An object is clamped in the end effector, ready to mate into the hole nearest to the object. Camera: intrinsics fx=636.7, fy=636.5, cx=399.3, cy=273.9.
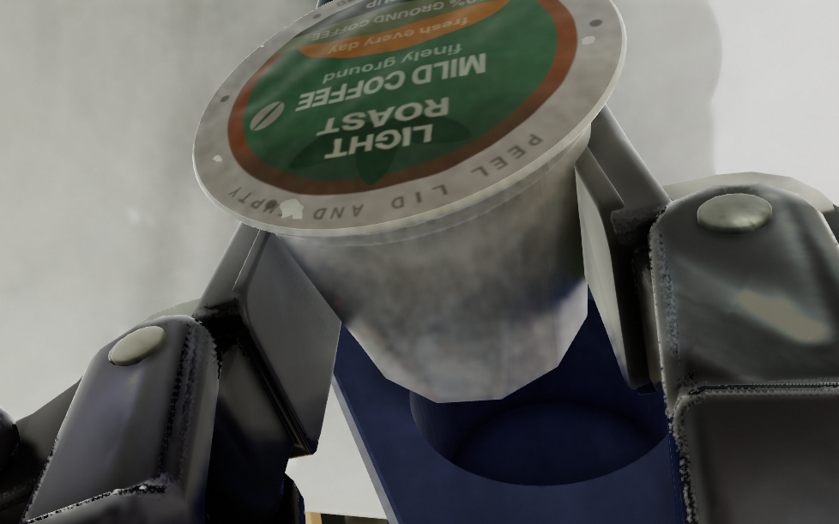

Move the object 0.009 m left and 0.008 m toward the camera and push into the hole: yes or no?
No. That move goes the wrong way. Tilt the object's tail end 4 degrees right and 15 degrees away from the camera, pivoting on its leading end. Move the object 0.009 m right and 0.008 m toward the camera. Then guide it straight in.
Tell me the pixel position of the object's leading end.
[472, 307]
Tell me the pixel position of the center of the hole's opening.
[539, 375]
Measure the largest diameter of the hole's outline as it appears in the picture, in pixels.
276 px
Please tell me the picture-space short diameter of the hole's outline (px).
188 px
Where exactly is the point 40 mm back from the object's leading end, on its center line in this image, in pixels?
[404, 107]
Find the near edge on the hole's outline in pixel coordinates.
[565, 484]
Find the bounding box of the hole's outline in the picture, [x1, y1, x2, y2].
[410, 296, 685, 485]
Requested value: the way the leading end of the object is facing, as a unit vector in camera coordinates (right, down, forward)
[0.28, 0.64, 0.72]
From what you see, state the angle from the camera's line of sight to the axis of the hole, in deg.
47 degrees
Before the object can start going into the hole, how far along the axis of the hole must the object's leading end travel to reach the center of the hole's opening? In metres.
0.010 m
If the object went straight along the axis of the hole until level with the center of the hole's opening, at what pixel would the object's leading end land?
[481, 351]
